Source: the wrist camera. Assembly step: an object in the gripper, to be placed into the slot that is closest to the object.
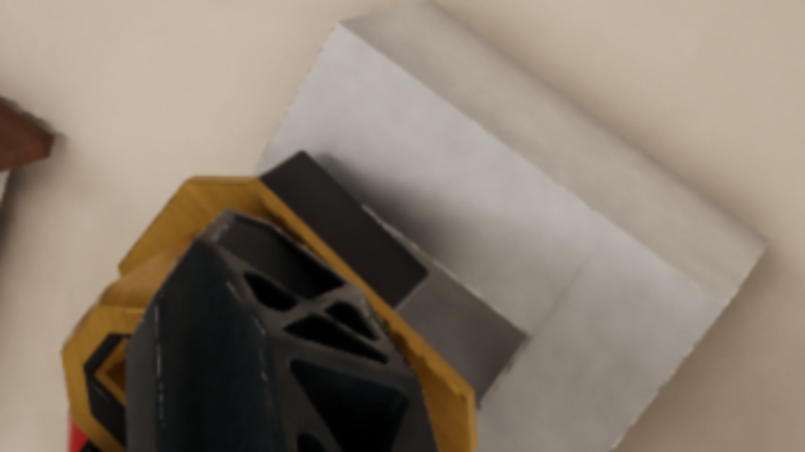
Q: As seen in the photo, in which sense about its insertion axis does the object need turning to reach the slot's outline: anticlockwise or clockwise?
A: anticlockwise
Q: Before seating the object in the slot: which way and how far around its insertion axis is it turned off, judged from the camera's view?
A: clockwise 10°
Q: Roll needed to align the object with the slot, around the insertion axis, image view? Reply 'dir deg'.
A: ccw 10
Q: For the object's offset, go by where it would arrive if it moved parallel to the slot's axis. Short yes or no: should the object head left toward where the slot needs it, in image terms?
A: No
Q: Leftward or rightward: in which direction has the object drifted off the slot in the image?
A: Leftward
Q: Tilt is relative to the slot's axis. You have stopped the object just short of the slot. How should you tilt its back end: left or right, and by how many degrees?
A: Left, 3°
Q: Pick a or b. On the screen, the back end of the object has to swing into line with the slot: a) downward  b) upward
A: b
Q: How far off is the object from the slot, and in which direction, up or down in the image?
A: 11 mm up
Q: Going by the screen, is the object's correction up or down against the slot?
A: The correction is down on the screen.
